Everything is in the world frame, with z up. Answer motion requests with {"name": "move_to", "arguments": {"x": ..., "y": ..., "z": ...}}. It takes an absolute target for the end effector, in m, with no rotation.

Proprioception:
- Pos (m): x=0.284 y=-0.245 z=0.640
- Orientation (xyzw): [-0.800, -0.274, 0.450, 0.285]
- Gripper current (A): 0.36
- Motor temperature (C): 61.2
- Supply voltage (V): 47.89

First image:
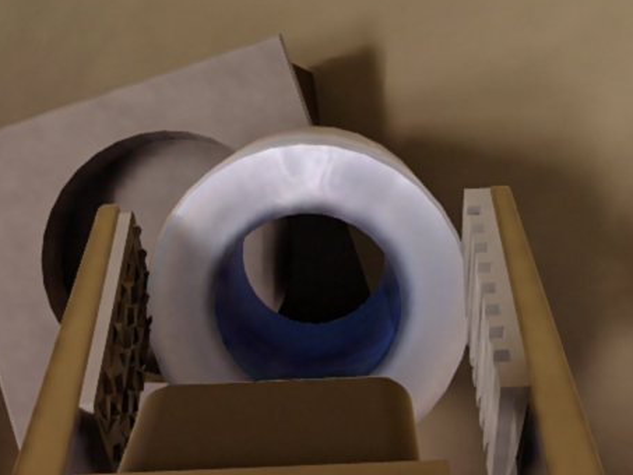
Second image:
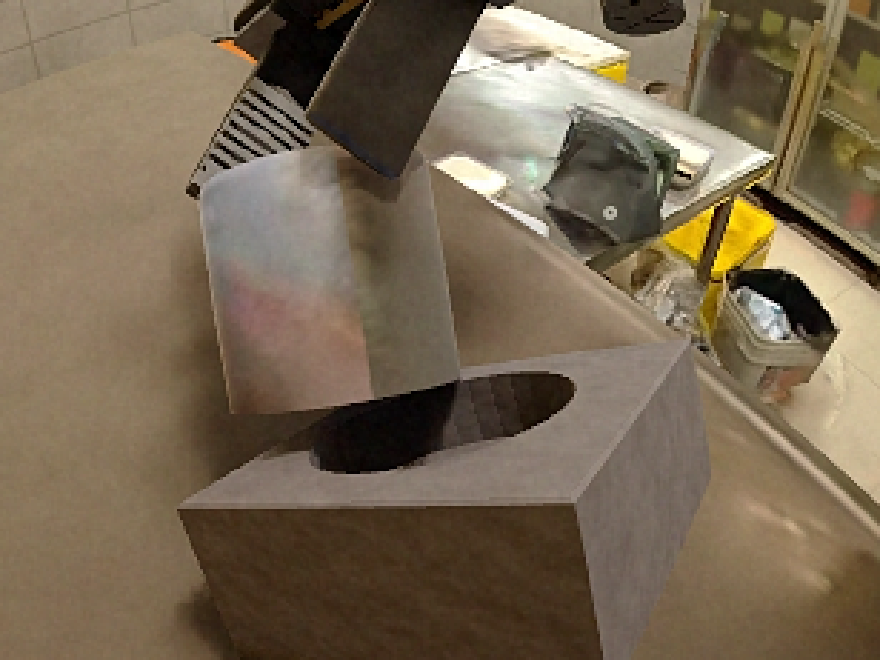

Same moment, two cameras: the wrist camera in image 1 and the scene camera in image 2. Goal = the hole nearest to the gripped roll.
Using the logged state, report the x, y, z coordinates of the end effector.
x=0.284 y=-0.245 z=0.640
